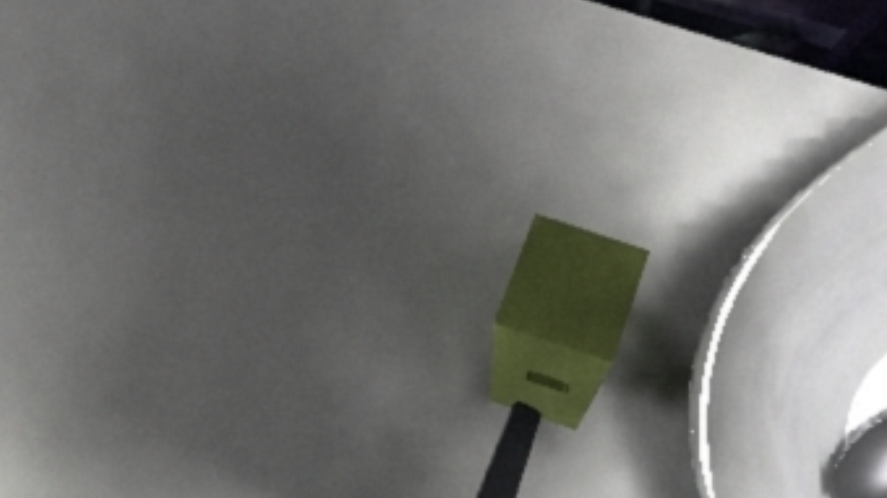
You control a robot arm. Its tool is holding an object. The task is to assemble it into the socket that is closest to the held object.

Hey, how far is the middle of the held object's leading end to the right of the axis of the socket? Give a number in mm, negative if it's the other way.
-3
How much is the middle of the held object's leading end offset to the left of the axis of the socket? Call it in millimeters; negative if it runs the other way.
3
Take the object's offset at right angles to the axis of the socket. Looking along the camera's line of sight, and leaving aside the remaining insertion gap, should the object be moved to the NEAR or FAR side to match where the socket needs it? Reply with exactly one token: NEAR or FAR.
FAR
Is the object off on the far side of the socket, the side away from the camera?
No
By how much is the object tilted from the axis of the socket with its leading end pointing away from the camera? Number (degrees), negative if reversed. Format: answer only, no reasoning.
5
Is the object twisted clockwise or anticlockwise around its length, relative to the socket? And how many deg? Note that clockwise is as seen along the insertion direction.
Hard to tell from this view: somewhere between 30 degrees clockwise and 8 degrees anticlockwise. I'd look again from closer, or from another side.
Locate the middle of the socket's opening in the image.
[547, 381]
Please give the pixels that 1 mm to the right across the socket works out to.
3.4
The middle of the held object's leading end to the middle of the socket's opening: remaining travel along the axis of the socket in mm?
11 mm
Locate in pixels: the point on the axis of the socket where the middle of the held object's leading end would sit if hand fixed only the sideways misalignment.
[535, 415]
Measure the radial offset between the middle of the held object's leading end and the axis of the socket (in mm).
6 mm
